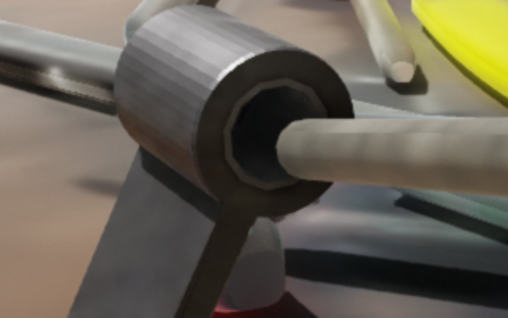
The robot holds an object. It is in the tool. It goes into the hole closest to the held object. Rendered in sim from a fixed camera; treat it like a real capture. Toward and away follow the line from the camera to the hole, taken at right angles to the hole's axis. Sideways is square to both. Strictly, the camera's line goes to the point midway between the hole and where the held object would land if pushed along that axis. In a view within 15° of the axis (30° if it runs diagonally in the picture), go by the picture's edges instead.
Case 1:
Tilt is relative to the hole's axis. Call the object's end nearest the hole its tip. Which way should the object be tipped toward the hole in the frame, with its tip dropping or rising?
rising
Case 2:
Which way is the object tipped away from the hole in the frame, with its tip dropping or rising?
dropping
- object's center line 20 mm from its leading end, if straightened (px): (429, 222)
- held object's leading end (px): (304, 149)
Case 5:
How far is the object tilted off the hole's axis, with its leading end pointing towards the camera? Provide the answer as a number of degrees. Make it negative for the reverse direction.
-13.6
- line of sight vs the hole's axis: 31.1°
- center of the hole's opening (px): (276, 134)
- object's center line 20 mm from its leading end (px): (402, 152)
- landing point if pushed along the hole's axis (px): (279, 134)
